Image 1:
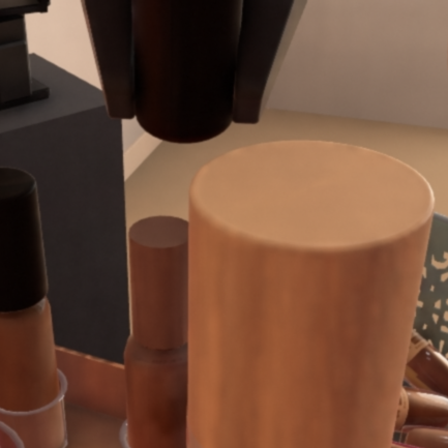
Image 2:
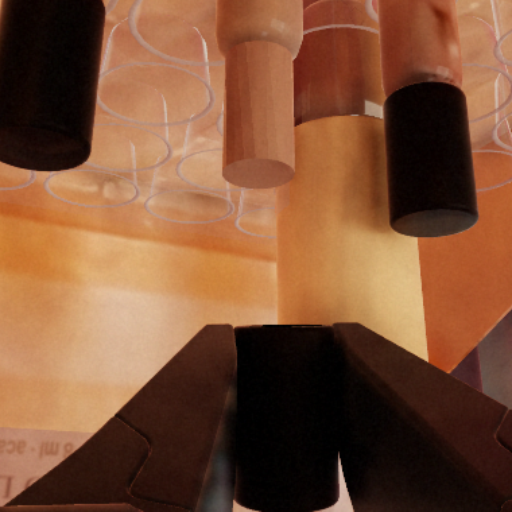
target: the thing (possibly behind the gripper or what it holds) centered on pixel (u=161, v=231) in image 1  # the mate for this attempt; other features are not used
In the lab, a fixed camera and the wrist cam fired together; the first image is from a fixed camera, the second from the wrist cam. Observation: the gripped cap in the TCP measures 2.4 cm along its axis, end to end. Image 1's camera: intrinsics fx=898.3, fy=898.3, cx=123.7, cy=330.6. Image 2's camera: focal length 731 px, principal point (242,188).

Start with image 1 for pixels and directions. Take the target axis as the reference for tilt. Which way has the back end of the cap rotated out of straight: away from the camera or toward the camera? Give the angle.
Toward the camera, 15°
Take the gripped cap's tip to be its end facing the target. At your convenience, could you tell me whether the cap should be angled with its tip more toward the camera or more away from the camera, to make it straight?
Toward
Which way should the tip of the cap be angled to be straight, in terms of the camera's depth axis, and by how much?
Toward the camera, 15°
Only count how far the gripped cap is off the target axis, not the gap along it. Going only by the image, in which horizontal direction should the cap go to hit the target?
Leftward
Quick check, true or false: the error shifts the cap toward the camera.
True
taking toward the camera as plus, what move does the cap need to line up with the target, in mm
-4.2 mm
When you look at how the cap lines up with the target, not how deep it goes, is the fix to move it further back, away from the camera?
Yes
